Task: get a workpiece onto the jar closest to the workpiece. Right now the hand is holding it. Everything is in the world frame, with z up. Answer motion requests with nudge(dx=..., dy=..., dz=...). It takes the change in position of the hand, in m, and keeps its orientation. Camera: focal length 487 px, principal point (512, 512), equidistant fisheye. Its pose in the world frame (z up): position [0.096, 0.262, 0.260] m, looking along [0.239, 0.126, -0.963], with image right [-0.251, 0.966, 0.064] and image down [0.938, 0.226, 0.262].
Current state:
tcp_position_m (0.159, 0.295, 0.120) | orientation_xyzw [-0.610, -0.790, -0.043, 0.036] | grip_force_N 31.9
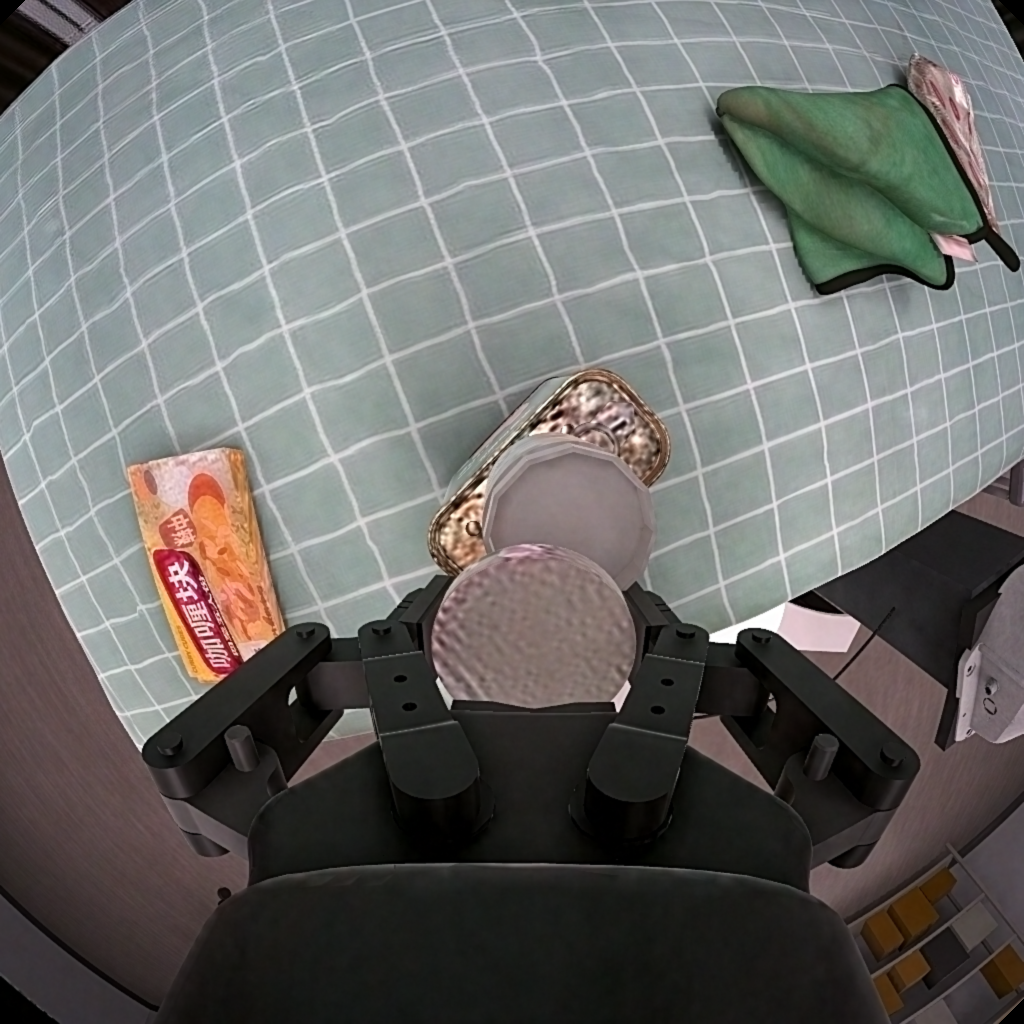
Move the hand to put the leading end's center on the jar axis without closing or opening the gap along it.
nudge(dx=-0.029, dy=0.004, dz=0.000)
